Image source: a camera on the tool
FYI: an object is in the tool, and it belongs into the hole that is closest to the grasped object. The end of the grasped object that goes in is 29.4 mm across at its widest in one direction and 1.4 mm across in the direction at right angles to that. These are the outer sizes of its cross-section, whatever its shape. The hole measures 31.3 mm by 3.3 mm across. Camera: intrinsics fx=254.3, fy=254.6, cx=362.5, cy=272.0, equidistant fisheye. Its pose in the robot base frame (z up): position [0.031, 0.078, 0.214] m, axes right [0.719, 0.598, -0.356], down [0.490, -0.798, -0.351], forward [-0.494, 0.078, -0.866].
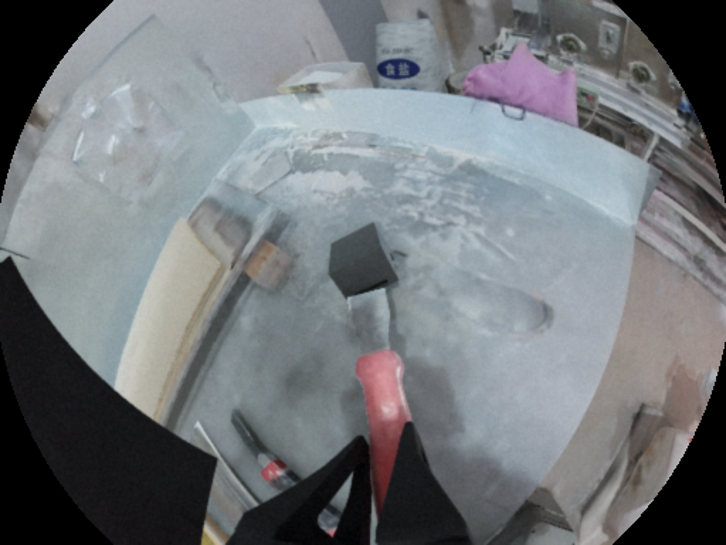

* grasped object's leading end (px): [365, 292]
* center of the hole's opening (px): [370, 288]
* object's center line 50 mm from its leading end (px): [376, 348]
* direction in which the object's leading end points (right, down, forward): [-0.12, -0.65, 0.75]
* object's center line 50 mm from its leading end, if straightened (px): [372, 340]
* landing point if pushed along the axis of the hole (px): [364, 282]
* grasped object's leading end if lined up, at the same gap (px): [371, 298]

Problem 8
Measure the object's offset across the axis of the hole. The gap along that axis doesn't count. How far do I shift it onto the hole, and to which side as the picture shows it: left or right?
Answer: 4 mm to the right

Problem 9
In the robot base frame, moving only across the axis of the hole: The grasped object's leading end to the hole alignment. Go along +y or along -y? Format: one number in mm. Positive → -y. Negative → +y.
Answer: 1

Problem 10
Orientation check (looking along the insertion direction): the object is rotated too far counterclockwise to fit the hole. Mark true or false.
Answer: False

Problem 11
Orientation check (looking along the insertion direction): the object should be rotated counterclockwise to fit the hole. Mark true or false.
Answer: True

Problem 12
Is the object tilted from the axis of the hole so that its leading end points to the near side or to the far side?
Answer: near side

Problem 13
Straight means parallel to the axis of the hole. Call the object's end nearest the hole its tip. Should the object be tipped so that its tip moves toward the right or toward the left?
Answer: Its tip should move toward the right.

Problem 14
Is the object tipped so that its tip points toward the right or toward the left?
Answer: Its tip points toward the left.

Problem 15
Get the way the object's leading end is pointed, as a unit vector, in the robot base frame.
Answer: [-0.78, 0.50, -0.38]

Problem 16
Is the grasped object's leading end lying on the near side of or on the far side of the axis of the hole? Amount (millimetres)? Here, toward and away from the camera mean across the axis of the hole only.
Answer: near side, 6 mm

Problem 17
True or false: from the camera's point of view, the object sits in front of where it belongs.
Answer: True

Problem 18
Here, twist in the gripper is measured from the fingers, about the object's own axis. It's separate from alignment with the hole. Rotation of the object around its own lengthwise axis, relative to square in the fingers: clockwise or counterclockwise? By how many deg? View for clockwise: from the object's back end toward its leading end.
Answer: clockwise, 9.0°

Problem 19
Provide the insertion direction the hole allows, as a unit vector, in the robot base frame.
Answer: [-0.72, 0.44, -0.53]
